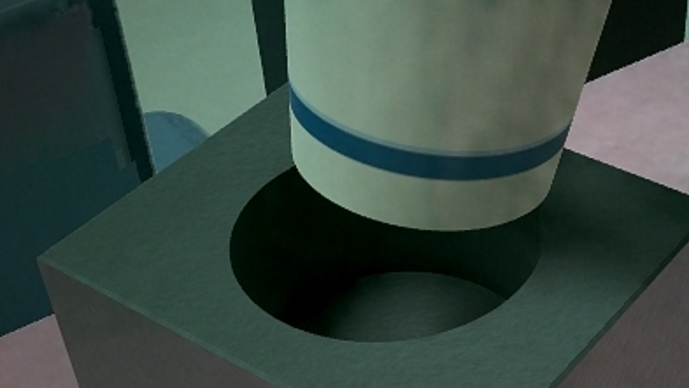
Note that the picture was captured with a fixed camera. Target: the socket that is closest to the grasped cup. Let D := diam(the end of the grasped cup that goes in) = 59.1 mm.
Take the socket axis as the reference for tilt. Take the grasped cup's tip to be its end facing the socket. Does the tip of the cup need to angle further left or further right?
Further right
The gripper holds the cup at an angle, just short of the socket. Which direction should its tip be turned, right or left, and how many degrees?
Right, 10 degrees
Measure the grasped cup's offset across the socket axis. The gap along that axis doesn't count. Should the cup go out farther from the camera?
No
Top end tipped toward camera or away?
away
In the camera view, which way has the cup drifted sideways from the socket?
To the right
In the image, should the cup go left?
Yes
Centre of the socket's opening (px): (387, 233)
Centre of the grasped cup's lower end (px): (423, 159)
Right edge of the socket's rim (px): (543, 221)
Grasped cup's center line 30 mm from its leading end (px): (442, 18)
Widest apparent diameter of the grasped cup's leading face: 262 px
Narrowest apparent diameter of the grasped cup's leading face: 131 px
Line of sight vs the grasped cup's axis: 60°
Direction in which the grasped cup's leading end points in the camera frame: [-0.14, 0.80, 0.59]
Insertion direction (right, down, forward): [0.03, 0.73, 0.68]
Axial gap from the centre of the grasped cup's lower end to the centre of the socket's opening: 10 mm
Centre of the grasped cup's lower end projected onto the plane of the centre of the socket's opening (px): (426, 201)
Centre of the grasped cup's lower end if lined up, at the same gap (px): (383, 191)
